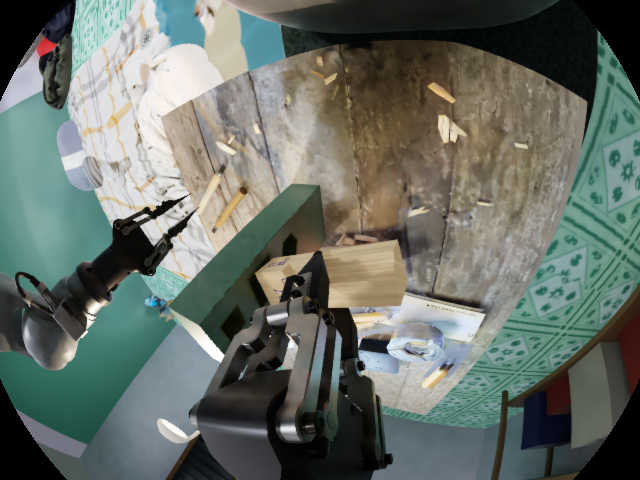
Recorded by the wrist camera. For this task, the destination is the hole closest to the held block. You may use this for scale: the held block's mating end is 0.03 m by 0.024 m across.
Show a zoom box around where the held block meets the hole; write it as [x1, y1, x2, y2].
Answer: [230, 220, 430, 420]
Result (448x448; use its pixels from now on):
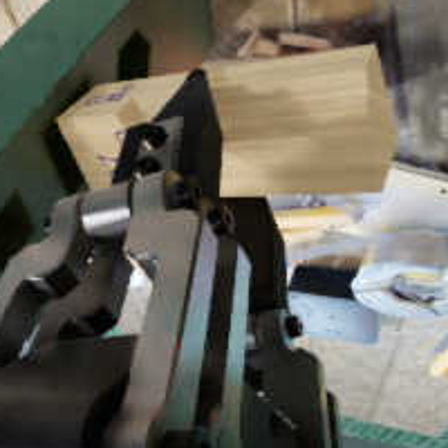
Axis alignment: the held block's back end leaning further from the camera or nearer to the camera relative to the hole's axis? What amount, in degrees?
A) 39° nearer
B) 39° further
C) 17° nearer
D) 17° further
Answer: C
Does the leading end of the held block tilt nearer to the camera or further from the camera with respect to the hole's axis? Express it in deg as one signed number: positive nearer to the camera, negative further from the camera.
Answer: -17
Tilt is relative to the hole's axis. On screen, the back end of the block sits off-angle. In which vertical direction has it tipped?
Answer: Up
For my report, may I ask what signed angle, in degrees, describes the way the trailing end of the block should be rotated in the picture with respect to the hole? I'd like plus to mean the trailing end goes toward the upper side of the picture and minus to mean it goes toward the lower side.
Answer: -13°
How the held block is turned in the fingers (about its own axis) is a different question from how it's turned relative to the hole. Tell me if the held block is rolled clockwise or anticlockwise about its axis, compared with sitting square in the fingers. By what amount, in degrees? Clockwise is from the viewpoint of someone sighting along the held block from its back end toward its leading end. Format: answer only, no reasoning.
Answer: 11° clockwise
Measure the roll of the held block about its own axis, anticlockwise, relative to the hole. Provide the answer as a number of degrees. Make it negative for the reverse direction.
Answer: -12
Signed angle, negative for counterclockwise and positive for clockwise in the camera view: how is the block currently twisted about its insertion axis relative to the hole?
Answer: 12°
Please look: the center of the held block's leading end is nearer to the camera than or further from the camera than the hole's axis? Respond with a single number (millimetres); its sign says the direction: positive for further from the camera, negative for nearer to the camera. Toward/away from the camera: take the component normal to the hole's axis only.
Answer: -1.1
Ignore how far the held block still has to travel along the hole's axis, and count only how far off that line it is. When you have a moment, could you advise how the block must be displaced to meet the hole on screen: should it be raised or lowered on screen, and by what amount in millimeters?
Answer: Lowered, 2.3 mm
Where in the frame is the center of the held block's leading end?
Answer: (95, 138)
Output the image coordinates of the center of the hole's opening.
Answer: (78, 140)
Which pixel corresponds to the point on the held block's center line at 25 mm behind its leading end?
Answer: (149, 135)
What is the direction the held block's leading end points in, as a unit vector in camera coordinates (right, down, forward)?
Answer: [-0.83, 0.15, 0.54]
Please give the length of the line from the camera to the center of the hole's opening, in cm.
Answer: 19.6 cm
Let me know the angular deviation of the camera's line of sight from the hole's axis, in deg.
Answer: 58
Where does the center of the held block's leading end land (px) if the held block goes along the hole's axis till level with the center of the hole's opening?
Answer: (78, 133)
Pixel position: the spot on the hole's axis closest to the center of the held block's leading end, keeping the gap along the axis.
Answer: (94, 145)
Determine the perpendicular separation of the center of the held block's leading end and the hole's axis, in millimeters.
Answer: 2.6
